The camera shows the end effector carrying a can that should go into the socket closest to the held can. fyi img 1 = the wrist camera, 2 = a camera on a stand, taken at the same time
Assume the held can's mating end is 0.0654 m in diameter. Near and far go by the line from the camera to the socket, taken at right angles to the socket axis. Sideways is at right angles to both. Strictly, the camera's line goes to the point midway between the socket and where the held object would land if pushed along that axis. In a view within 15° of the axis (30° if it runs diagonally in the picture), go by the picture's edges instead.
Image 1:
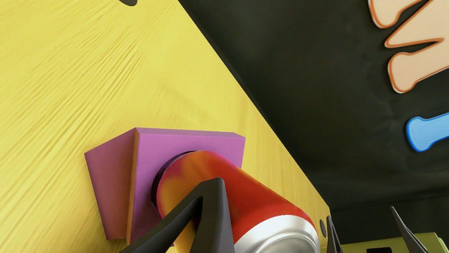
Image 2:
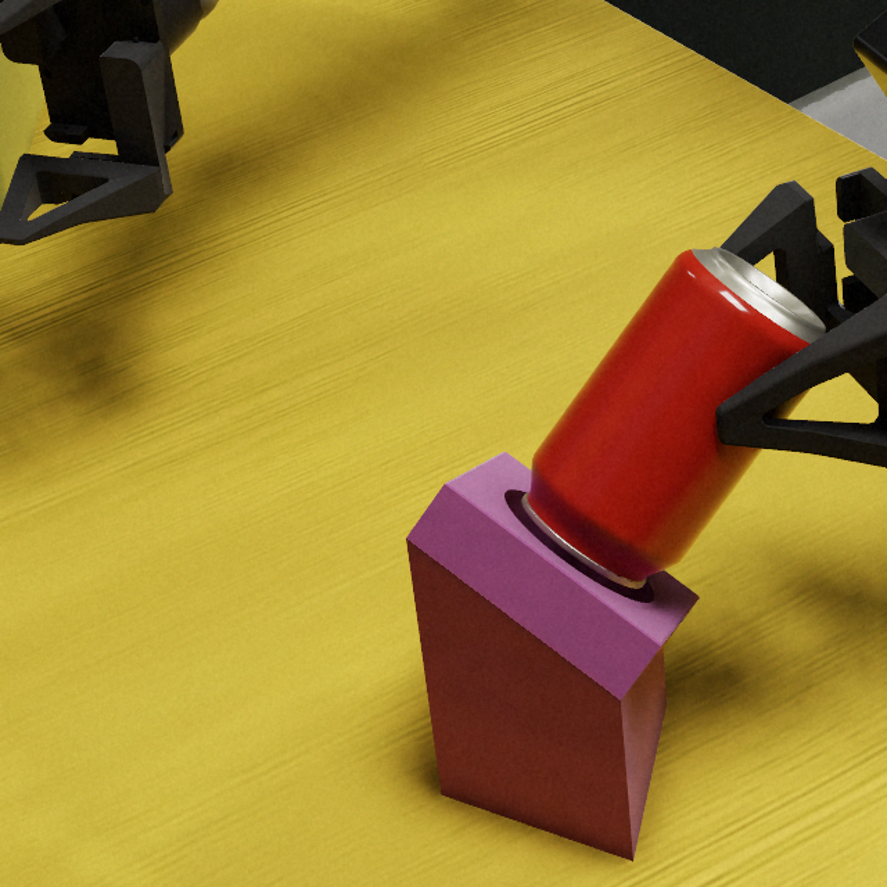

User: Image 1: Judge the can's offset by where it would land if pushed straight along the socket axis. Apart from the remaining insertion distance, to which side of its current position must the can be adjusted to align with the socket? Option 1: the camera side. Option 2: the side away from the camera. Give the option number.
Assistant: 2
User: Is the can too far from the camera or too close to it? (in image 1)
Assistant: Too close to the camera, by 5 mm.
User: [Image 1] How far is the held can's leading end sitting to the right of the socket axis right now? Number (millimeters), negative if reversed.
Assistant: 4
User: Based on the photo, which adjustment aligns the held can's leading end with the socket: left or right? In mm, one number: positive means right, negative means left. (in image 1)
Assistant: -4
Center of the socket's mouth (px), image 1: [190, 188]
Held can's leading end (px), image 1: [192, 182]
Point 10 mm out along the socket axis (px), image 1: [194, 193]
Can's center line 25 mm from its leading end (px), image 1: [203, 195]
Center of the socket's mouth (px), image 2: [579, 545]
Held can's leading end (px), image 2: [581, 543]
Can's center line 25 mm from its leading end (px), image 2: [621, 488]
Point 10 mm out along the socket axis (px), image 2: [595, 523]
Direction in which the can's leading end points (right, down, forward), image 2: [-0.56, 0.80, 0.22]
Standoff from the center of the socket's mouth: 2 mm
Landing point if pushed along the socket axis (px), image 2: [577, 548]
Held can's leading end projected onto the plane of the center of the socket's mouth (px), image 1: [191, 181]
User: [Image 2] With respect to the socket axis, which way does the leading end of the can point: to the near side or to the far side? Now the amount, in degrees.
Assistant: 0°
